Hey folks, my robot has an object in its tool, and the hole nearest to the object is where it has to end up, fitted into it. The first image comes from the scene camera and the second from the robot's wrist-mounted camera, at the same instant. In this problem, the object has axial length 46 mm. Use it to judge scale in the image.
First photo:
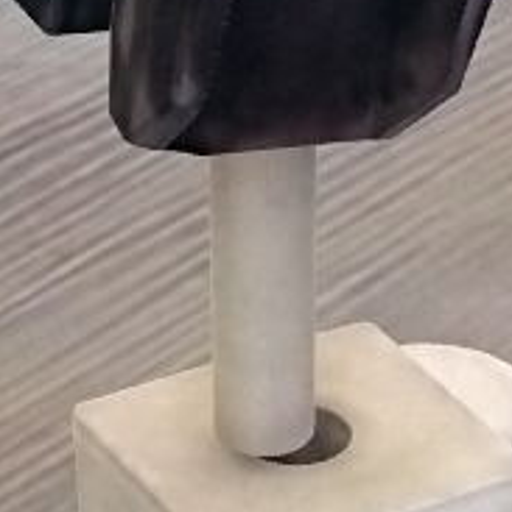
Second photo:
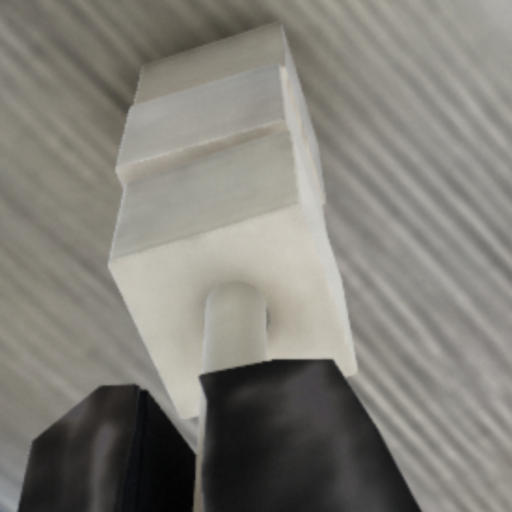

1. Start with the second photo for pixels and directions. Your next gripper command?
Move the object 2.9 mm away from the viewer. Then slide it straight in.

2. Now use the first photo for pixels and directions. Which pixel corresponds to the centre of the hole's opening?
(297, 434)

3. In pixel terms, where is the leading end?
(264, 431)

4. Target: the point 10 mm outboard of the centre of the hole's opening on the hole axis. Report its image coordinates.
(294, 333)

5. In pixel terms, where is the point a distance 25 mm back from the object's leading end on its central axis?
(262, 168)

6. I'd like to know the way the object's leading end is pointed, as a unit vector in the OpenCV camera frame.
[-0.06, 0.77, 0.64]

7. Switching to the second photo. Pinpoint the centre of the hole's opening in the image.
(236, 318)

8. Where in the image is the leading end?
(236, 304)

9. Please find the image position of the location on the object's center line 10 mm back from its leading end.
(235, 344)

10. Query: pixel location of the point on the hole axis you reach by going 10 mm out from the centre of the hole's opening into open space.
(237, 357)

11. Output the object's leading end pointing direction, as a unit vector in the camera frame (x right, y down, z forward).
[0.02, -0.53, 0.85]

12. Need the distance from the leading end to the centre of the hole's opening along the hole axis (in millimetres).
0.7 mm

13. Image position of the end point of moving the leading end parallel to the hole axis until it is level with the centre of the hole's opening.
(236, 301)

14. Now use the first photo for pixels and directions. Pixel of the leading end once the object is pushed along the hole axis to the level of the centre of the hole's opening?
(264, 438)
